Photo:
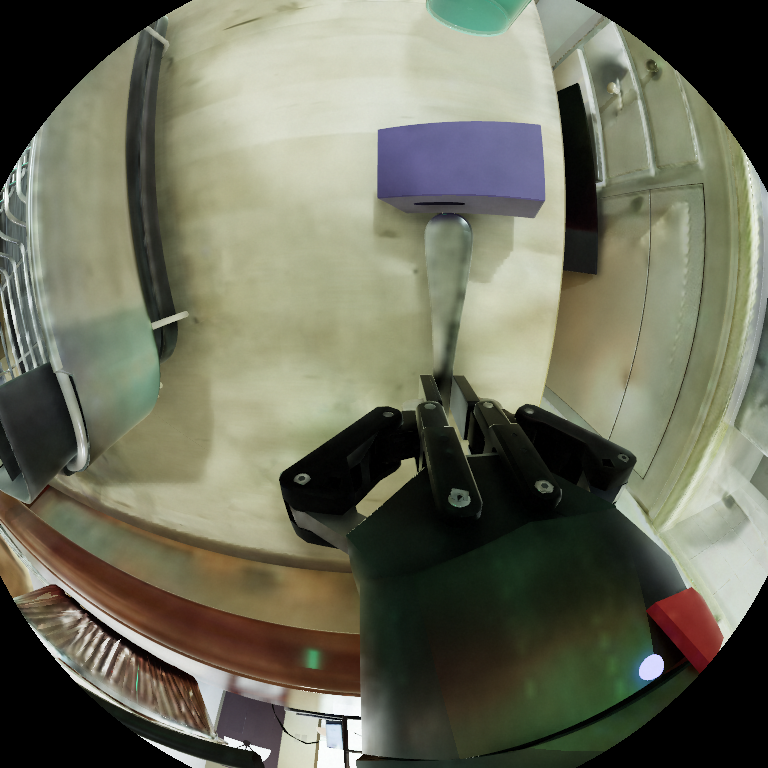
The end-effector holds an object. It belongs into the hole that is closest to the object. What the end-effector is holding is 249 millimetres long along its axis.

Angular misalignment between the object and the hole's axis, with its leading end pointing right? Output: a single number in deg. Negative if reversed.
0
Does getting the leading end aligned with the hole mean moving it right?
No
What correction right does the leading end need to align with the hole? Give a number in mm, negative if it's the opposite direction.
-4.9
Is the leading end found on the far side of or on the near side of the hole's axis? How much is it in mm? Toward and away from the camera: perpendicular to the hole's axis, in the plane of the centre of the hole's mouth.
Unclear from this view: somewhere between 2.0 mm to the near side and 8.0 mm to the far side. I'd look again from closer, or from another side.
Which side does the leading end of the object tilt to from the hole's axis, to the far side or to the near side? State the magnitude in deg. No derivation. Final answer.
Near side, 2°
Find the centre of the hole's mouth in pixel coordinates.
[439, 203]
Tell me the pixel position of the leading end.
[448, 212]
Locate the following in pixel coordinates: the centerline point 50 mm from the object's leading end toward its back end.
[446, 307]
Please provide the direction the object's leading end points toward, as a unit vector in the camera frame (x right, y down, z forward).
[-0.01, -0.91, -0.41]
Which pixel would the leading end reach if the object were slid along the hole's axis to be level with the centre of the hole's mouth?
[448, 205]
